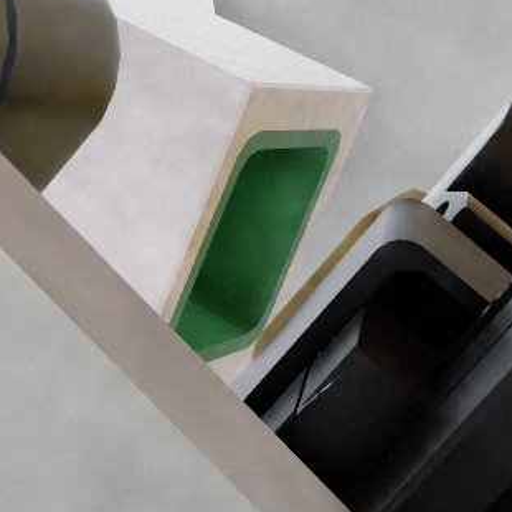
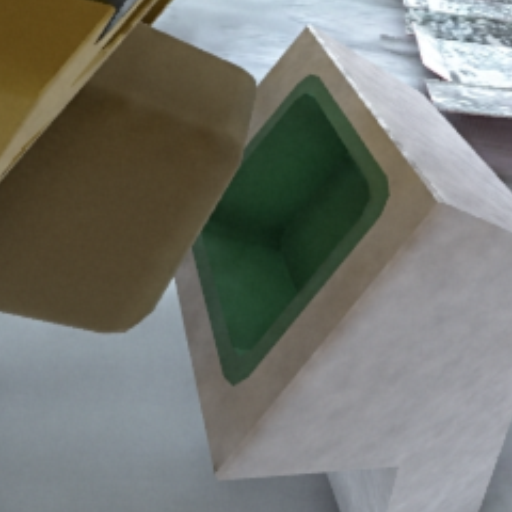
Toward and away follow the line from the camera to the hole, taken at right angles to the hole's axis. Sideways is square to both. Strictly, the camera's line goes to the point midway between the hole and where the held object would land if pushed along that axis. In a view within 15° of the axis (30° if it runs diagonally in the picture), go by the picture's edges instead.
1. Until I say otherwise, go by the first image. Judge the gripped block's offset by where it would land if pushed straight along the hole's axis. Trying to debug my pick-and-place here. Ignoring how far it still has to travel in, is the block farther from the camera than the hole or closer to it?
Closer
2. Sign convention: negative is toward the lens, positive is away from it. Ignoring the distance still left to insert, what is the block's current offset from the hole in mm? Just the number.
-2
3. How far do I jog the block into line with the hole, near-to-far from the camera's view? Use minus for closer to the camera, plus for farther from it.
+2 mm
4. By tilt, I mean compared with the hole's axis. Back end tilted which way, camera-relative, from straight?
Away from the camera.
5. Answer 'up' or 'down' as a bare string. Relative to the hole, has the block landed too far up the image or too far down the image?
up
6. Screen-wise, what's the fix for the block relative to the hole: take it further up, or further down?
Take it further down on the screen.
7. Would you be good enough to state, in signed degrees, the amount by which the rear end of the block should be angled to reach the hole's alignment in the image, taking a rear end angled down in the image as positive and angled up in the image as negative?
-15.5°
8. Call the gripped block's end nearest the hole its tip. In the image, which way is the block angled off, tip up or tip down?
Tip up
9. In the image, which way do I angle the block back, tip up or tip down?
Tip down
